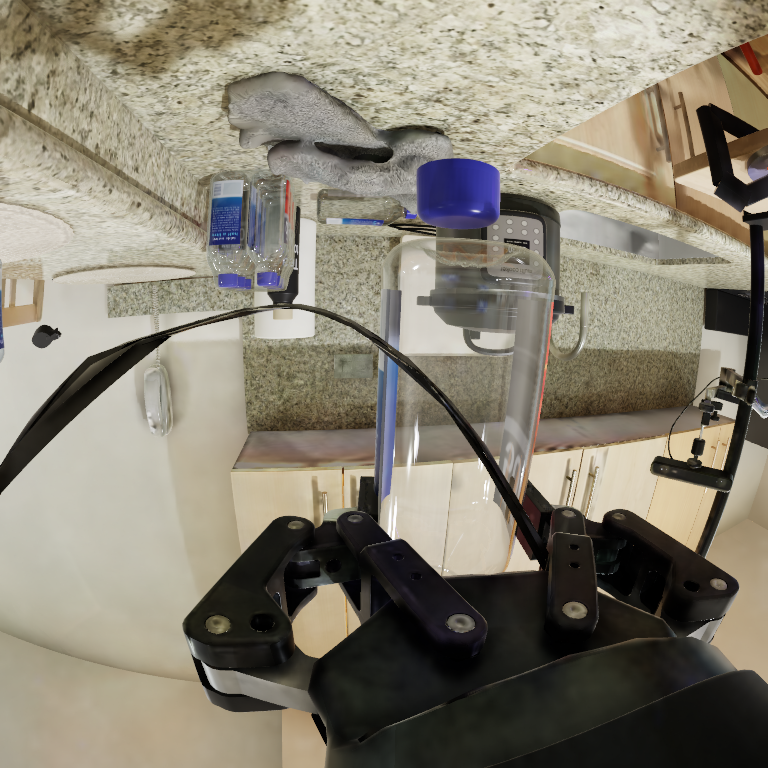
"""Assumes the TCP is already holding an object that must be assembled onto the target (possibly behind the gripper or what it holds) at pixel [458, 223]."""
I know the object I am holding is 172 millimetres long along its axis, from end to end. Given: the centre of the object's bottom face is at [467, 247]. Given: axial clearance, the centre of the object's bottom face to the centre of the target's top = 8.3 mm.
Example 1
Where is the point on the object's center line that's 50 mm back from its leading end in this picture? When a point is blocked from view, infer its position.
[458, 376]

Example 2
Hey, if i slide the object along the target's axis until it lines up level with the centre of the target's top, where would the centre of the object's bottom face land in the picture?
[467, 226]

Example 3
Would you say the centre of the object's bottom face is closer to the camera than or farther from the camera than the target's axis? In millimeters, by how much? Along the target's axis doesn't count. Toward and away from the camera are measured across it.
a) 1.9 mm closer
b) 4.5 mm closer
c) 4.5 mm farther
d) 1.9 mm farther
c

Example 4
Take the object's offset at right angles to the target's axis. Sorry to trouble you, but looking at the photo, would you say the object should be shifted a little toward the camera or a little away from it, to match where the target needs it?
toward

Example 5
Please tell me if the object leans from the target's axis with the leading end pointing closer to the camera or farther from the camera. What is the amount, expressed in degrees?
closer, 2°

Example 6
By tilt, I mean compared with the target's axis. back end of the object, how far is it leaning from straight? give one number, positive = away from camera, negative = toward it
+2°

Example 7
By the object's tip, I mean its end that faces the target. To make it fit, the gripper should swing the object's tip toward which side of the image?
Left

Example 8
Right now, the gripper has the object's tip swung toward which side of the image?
Right

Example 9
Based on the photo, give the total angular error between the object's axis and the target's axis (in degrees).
3°
